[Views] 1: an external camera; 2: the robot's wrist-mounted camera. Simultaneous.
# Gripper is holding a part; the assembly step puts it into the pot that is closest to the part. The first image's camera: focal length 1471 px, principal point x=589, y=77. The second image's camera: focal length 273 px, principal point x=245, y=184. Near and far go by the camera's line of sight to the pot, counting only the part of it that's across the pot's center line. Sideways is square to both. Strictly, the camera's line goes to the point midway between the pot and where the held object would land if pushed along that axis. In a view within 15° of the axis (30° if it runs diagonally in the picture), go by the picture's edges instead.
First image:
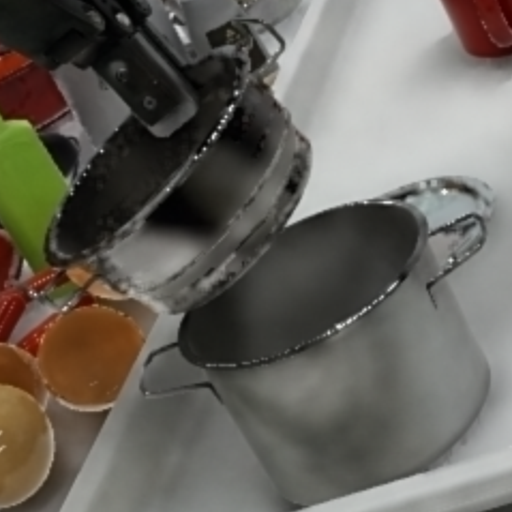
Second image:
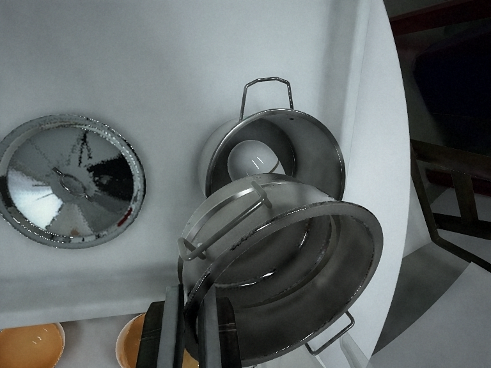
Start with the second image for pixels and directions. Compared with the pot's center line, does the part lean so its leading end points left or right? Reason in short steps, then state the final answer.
Leading end at x=250, y=234
30 mm back along its center line: x=275, y=273
If it were straight, that would be at x=269, y=259
The difference has a component of 7.8 px right
At about 1.98 px/mm, that's 7.8 / 1.98 = 3.9 mm
Its tail end leans asin(3.9 / 30) = 7° that way, so its leading end points left
Final answer: Left
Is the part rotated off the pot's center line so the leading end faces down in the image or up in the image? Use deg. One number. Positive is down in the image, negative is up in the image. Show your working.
Leading end at x=250, y=234
30 mm back along its center line: x=275, y=273
If it were straight, that would be at x=269, y=259
The difference has a component of 17.5 px down in the image
At about 1.9 px/mm, that's 17.5 / 1.9 = 9.2 mm
Its tail end leans asin(9.2 / 30) = 18° that way, so its leading end points up in the image
Final answer: -18
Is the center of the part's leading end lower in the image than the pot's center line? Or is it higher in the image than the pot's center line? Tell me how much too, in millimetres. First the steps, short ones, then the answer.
Leading end at x=250, y=234, pot at x=281, y=186
Gap along the axis ≈ 16.8 mm
Pushed straight in, it lands at x=242, y=224
Its miss has a component of 34.1 px down in the image
Scale that way ≈ 1.51 px/mm
Offset = 34.1 / 1.51 = 22.6 mm
Final answer: Lower, 22.6 mm
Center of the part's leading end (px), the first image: x=235, y=225
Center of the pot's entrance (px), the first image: x=302, y=277
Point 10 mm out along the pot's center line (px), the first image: x=290, y=254
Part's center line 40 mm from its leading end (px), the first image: x=153, y=158
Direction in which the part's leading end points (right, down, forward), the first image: [0.62, 0.64, 0.45]
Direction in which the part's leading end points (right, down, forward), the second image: [-0.39, -0.49, 0.78]
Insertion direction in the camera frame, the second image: [-0.28, -0.21, 0.94]
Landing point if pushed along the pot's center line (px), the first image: x=256, y=262
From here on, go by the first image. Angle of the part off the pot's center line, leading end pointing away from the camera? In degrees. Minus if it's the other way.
1
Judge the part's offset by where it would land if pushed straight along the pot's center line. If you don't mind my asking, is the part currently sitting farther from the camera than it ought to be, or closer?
farther
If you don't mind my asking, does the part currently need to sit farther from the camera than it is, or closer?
closer
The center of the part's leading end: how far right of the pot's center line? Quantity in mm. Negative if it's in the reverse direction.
-11.7
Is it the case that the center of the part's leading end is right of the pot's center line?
No
